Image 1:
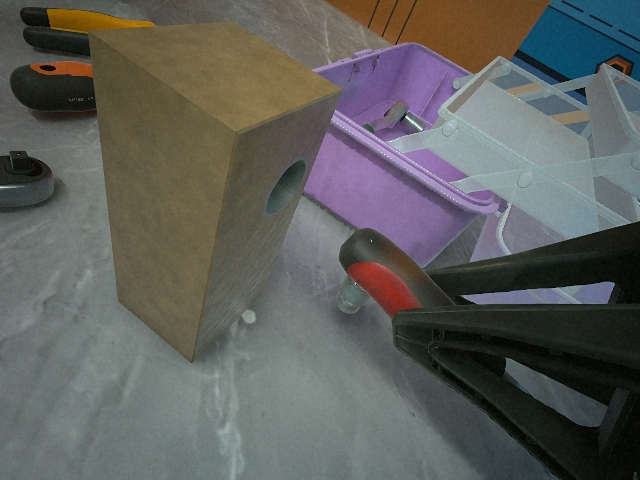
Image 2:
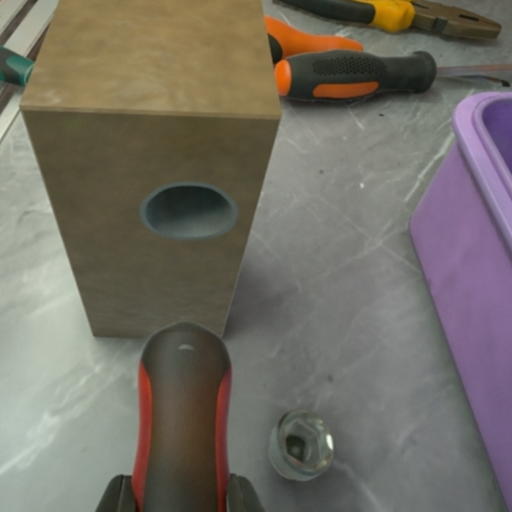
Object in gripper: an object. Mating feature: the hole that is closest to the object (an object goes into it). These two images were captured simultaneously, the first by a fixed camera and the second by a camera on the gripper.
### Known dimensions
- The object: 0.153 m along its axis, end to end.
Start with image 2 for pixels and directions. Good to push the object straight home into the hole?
Not yet. Swing the object's tail end 12° towards the camera, pivoting on its leading end. Move the object 2.5 mm towards the camera. Then guide it straight in.
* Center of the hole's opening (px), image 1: [286, 187]
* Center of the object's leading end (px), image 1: [348, 237]
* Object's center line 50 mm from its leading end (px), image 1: [450, 337]
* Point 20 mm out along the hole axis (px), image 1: [331, 218]
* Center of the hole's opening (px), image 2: [189, 213]
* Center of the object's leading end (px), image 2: [186, 325]
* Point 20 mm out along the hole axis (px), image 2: [188, 284]
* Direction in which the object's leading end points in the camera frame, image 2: [0.05, -0.88, 0.47]
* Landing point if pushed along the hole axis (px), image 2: [188, 219]
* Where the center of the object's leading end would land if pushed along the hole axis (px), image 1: [285, 192]
